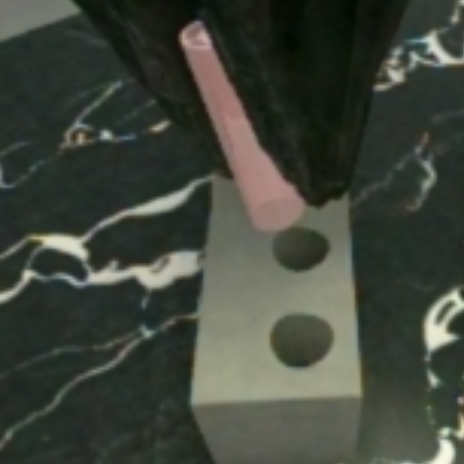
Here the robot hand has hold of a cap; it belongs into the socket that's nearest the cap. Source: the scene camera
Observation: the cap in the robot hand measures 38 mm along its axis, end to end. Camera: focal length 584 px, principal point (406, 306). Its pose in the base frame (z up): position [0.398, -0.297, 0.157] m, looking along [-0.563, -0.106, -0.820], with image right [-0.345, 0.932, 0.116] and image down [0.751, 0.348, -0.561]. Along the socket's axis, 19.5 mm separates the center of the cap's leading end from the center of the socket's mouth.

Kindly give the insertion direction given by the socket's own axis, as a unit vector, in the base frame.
[0.00, 0.00, -1.00]

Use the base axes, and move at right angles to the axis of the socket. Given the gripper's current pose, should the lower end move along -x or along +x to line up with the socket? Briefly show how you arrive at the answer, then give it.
Move right ≈ 4.6 mm, along [-0.50, 0.87, 0.00]
Move farther from the camera ≈ 6.1 mm, along [-0.87, -0.50, 0.00]
x: 4.6 × -0.5 + 6.1 × -0.87 = -7.6 mm
So: -x

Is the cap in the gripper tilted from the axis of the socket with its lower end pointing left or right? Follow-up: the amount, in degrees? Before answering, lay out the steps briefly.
Lower end at (277, 212)
20 mm back along its center line: (250, 130)
If it were straight, that would be at (270, 138)
The difference has a component of 20.1 px left
At about 5.51 px/mm, that's 20.1 / 5.51 = 3.6 mm
Its rear end leans asin(3.6 / 20) = 10° that way, so its lower end points right
So: Right, 10 degrees

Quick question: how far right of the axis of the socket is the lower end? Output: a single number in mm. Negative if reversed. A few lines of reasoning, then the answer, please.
Lower end at (277, 212), socket at (300, 248)
Gap along the axis ≈ 19.5 mm
Pushed straight in, it lands at (282, 269)
Its miss has a component of 19.2 px left
Scale that way ≈ 4.17 px/mm
Offset = 19.2 / 4.17 = 4.6 mm
So: -4.6

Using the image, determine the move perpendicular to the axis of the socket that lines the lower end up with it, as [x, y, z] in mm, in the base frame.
[-7.6, 1.0, 0.0]

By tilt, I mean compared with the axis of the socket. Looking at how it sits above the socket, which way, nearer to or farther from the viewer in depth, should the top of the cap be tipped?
Toward the viewer

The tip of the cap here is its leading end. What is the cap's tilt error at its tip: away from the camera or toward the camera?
The tip is off by 9° toward the camera.

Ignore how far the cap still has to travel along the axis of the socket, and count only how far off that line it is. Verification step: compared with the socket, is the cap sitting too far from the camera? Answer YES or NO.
NO

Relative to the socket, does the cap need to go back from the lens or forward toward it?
Back from the lens, 6.1 mm.

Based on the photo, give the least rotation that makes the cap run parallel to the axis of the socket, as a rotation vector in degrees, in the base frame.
[-14, 2, 0]

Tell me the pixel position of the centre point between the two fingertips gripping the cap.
(249, 187)

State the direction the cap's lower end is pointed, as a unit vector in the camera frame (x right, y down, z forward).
[0.09, 0.66, 0.75]

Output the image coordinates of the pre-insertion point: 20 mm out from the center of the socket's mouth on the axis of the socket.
(297, 190)
